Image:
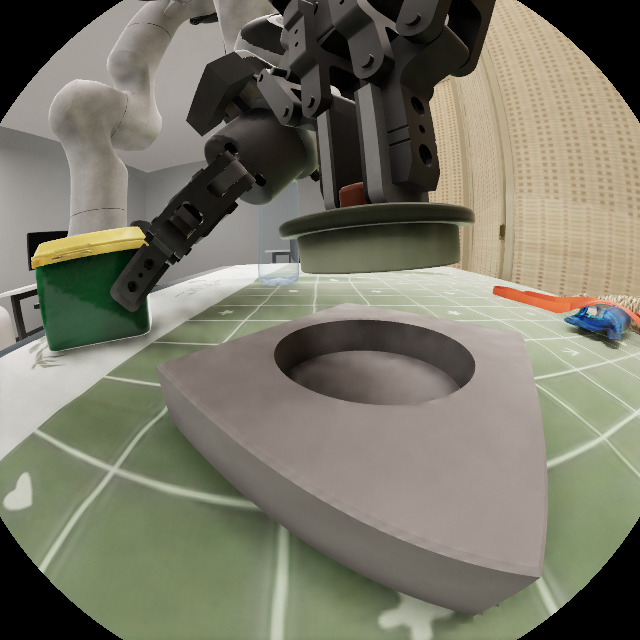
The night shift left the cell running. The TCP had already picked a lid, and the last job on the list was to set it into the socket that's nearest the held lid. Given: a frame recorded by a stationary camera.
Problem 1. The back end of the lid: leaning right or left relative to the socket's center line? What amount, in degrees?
Left, 6 deg
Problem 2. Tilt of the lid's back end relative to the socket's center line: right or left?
Left
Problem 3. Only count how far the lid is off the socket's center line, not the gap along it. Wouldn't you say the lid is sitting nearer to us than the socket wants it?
No
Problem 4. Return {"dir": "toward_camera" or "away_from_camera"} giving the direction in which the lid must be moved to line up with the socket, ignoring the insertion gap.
{"dir": "toward_camera"}
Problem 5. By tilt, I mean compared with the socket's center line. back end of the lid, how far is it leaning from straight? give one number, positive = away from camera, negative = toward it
-2°
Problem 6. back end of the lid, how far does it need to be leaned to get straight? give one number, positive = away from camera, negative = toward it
+2°
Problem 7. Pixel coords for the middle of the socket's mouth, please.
[375, 347]
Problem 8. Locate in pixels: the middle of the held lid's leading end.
[380, 262]
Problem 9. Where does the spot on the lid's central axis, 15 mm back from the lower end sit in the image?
[375, 214]
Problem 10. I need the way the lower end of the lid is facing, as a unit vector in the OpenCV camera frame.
[0.12, 0.95, 0.28]
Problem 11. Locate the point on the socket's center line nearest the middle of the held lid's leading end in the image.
[380, 263]
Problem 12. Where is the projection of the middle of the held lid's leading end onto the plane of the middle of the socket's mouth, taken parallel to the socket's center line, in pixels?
[376, 341]
